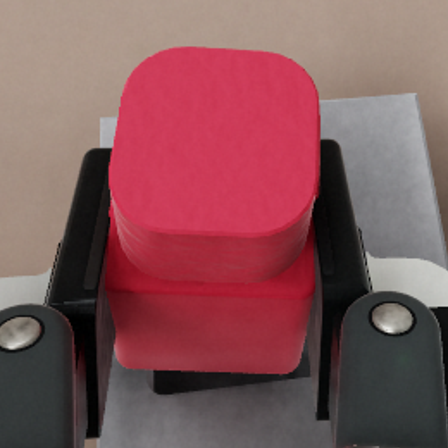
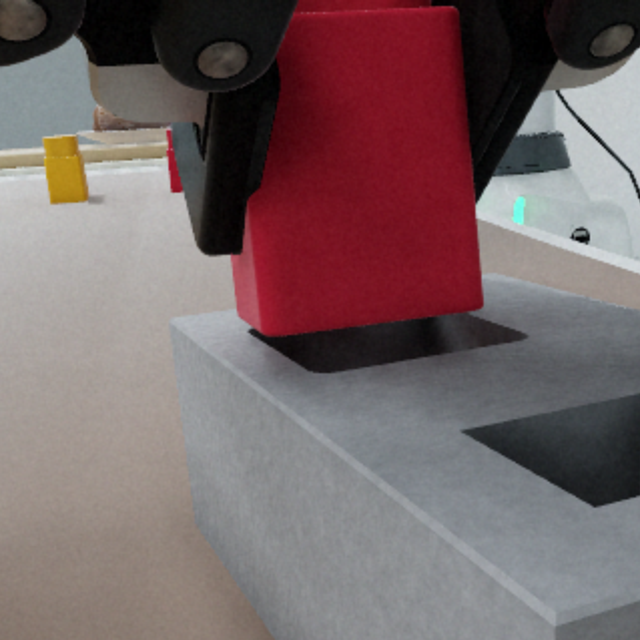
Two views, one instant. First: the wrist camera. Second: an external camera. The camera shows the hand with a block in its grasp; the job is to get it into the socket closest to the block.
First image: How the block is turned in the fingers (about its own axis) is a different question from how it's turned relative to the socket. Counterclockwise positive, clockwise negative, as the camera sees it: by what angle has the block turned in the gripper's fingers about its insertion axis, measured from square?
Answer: -4°
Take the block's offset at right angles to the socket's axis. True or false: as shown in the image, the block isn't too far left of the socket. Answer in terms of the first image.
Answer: False
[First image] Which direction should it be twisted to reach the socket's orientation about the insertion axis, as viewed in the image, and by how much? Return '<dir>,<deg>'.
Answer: counterclockwise,8
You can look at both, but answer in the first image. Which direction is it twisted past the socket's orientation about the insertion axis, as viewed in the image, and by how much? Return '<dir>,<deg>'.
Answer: clockwise,8
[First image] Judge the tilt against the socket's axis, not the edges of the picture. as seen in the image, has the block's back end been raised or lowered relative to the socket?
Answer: it's been raised.
